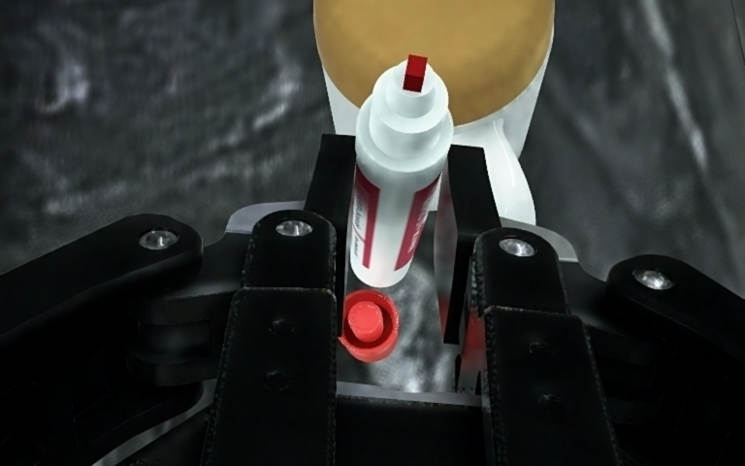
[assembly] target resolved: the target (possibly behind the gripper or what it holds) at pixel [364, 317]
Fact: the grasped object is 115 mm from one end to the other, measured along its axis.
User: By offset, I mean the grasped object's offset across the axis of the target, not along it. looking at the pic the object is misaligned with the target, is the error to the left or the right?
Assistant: to the right
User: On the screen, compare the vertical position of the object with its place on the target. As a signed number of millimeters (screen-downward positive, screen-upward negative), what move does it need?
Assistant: +16 mm
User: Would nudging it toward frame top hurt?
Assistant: Yes
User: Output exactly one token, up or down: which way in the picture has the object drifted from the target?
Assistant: up
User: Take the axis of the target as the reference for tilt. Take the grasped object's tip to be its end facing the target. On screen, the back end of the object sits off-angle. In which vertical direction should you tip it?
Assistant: Up
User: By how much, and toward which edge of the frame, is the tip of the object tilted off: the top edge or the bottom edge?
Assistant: 2° toward the top edge
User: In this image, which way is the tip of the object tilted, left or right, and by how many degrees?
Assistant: Left, 6 degrees
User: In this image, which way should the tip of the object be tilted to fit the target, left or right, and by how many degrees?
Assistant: Right, 6 degrees
